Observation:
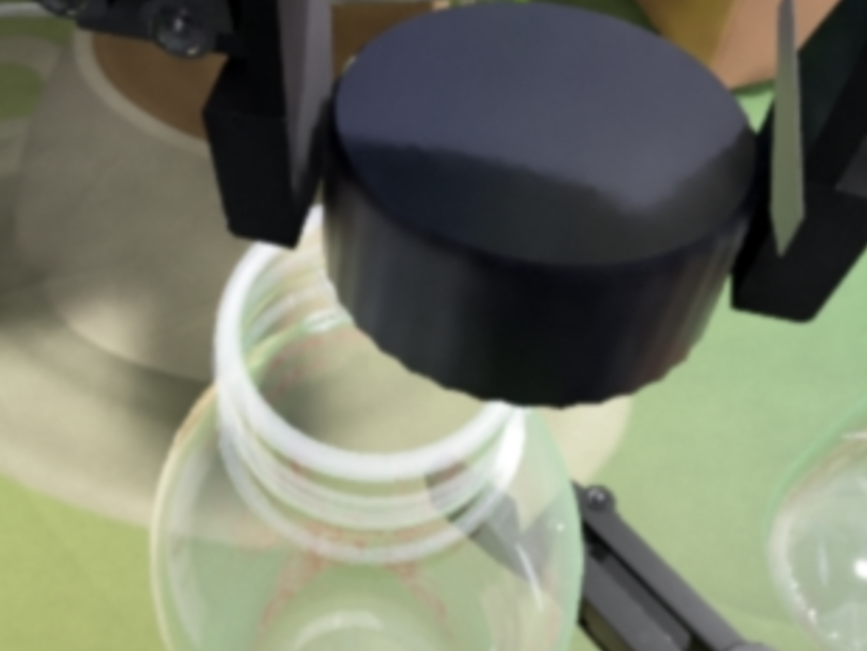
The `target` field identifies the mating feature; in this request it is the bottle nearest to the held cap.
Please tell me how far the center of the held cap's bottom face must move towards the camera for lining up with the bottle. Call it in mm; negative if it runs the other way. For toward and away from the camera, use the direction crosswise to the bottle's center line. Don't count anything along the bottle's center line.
+8
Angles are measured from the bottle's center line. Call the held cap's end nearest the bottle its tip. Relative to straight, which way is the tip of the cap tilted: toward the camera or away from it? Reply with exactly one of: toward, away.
toward
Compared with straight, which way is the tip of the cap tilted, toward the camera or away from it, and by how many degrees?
Toward the camera, 10°
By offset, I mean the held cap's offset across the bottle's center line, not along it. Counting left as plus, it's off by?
-14 mm
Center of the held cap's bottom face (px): [514, 244]
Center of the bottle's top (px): [372, 319]
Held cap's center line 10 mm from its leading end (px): [528, 174]
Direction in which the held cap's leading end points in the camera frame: [-0.01, 0.76, 0.65]
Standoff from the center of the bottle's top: 5 mm
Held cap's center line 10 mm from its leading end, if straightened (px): [527, 186]
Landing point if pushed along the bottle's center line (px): [508, 272]
